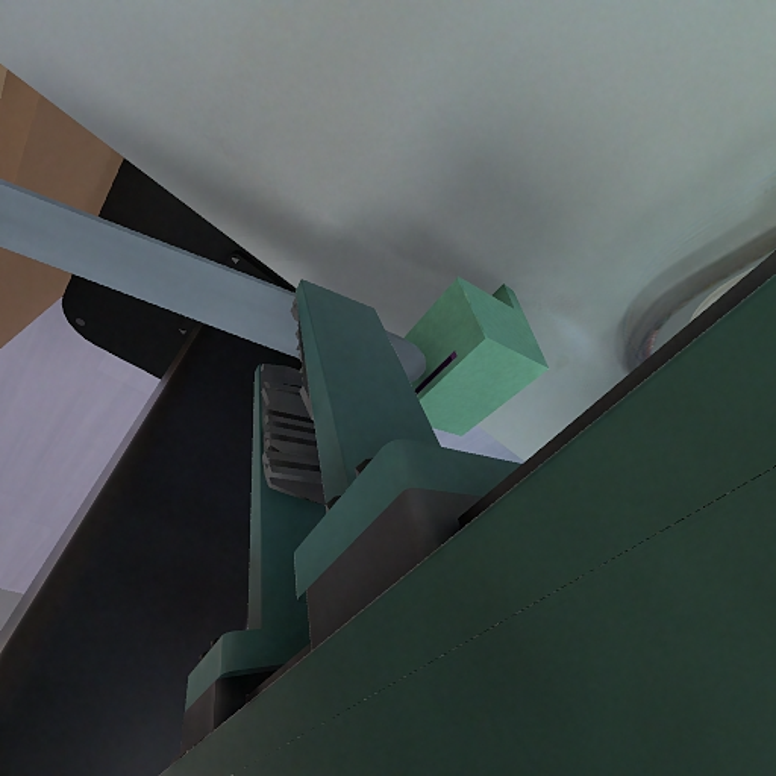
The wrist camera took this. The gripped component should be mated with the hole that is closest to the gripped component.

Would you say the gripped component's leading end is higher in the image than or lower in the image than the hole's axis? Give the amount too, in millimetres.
0.3 mm higher

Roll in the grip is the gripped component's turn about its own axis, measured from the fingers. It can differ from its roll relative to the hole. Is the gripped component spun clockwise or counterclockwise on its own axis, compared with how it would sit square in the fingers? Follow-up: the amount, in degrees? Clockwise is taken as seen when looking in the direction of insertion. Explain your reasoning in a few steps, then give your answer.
Across its leading end, its midline runs from (412, 382) to (428, 366)
Square in the fingers, that would run from (412, 383) to (428, 364)
So it's rolled about 7° clockwise
=> 7° clockwise

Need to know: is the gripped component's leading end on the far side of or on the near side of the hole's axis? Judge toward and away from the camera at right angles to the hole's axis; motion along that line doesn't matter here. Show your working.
Leading end at (420, 374), hole at (429, 378)
Gap along the axis ≈ 0.7 mm
Pushed straight in, it lands at (421, 374)
Its miss has a component of 8.9 px to the far side
Scale that way ≈ 1.6 px/mm
Offset = 8.9 / 1.6 = 5.6 mm
=> far side

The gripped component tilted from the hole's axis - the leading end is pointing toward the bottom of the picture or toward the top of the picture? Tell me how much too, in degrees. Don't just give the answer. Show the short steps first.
Leading end at (420, 374)
50 mm back along its center line: (297, 327)
If it were straight, that would be at (297, 328)
The difference has a component of 0.9 px toward the top of the picture
At about 3.21 px/mm, that's 0.9 / 3.21 = 0.3 mm
Its back end leans asin(0.3 / 50) = 0° that way
=> 0°
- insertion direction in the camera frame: [0.81, 0.27, 0.53]
